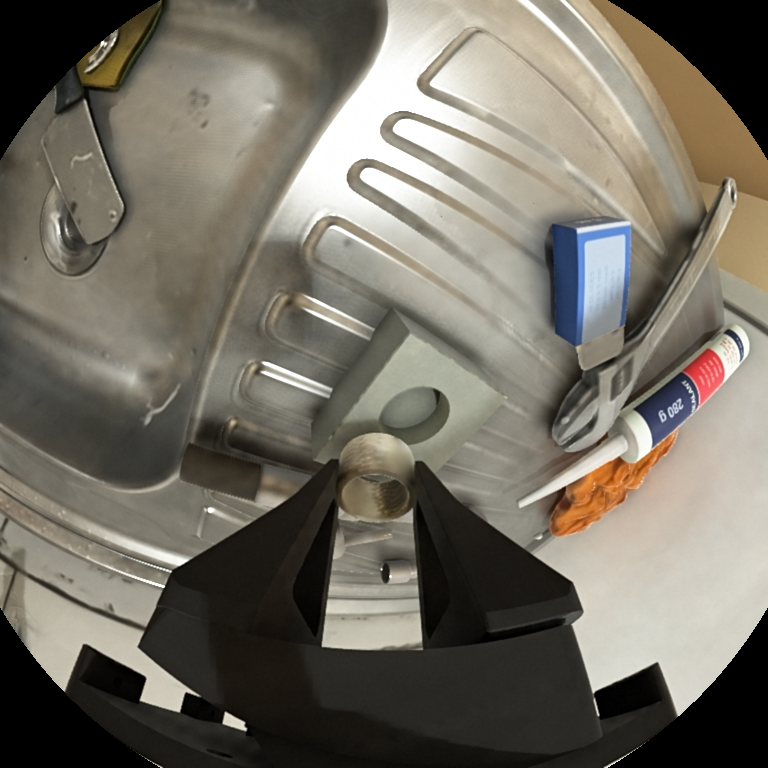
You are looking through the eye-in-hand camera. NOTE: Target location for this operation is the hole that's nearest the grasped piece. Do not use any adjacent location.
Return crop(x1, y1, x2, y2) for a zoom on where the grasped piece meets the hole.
crop(220, 290, 510, 580)
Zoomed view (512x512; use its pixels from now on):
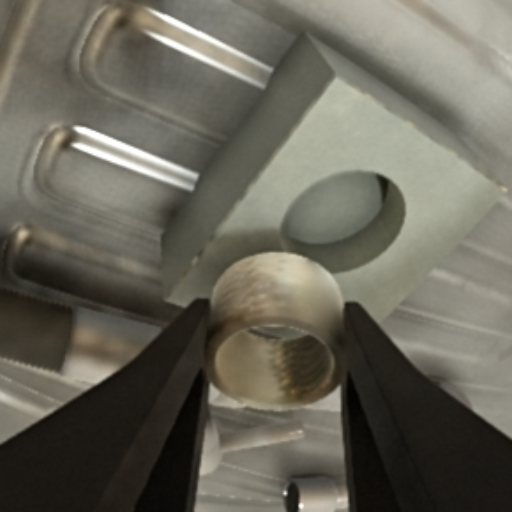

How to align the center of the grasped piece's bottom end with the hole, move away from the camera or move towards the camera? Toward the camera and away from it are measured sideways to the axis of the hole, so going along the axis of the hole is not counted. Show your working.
Leading end at (277, 302), hole at (344, 225)
Gap along the axis ≈ 11.4 mm
Pushed straight in, it lands at (268, 268)
Its miss has a component of 14.3 px away from the camera
Scale that way ≈ 3.01 px/mm
Offset = 14.3 / 3.01 = 4.8 mm
Answer: Towards

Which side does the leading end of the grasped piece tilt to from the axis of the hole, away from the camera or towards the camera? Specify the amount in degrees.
Away, 9 degrees

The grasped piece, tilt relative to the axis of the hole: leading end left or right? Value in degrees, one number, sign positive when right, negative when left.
11

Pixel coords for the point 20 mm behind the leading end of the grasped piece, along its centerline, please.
(274, 367)

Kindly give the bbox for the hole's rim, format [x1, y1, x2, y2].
[280, 170, 405, 273]

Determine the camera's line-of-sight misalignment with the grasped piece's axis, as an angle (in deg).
42 degrees

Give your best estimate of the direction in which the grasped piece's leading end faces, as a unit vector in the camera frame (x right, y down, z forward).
[0.01, -0.46, 0.89]
